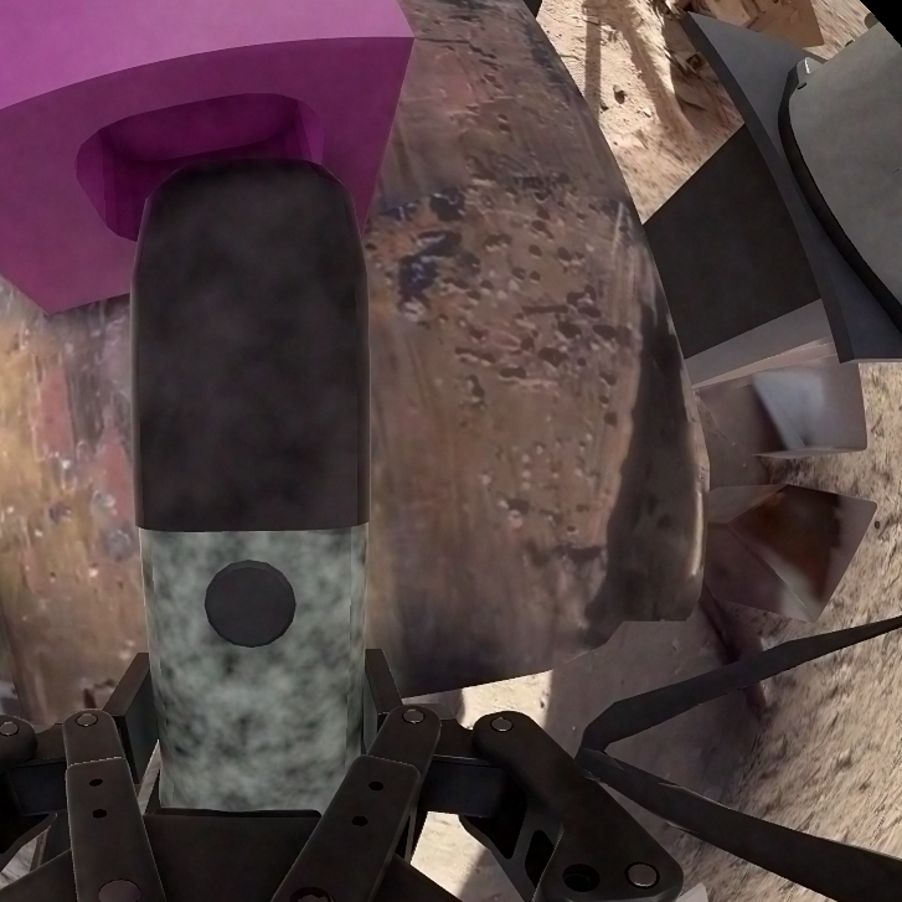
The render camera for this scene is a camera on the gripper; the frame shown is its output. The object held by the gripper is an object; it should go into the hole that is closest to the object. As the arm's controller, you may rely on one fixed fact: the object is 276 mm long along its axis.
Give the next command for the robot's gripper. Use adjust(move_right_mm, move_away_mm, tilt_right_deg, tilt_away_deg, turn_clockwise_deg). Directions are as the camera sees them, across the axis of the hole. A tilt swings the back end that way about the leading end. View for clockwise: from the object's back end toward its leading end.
adjust(-11.1, -3.2, 8, -9, 0)
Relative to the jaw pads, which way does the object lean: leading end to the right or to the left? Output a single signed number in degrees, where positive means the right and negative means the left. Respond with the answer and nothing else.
1
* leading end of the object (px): (250, 194)
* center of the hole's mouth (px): (205, 177)
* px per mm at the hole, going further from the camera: 2.1
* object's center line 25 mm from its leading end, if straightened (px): (265, 272)
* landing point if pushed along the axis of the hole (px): (247, 177)
